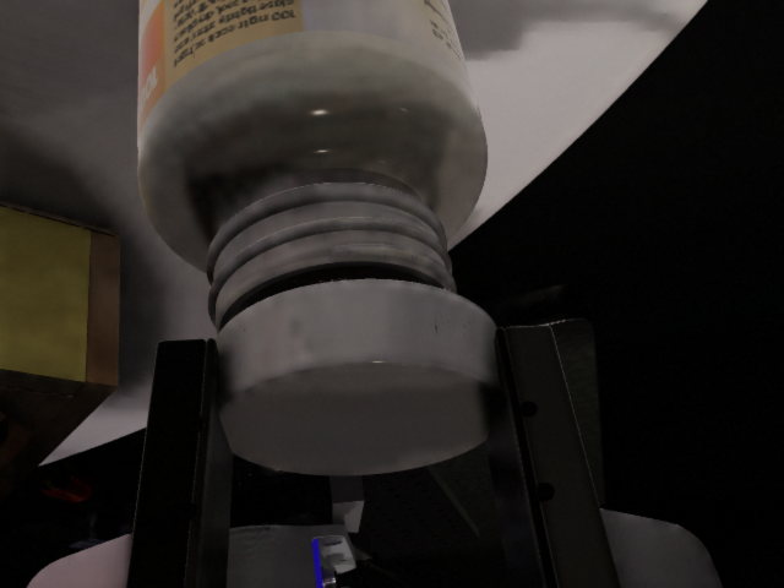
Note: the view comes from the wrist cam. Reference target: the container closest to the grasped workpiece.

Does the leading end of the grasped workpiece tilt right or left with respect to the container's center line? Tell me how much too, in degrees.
right, 4.7°
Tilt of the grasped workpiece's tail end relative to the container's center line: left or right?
left
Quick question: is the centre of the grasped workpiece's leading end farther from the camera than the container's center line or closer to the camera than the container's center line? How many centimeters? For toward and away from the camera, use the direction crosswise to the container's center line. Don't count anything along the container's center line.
closer, 0.23 cm
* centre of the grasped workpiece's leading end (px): (357, 353)
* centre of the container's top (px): (337, 325)
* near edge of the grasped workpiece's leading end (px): (348, 278)
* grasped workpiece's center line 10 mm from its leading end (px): (361, 419)
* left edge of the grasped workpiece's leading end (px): (215, 363)
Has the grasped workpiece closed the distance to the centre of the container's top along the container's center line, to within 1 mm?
no
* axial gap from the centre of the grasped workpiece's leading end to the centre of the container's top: 0.61 cm
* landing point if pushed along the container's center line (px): (352, 315)
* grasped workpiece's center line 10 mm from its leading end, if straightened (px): (367, 418)
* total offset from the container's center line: 0.32 cm
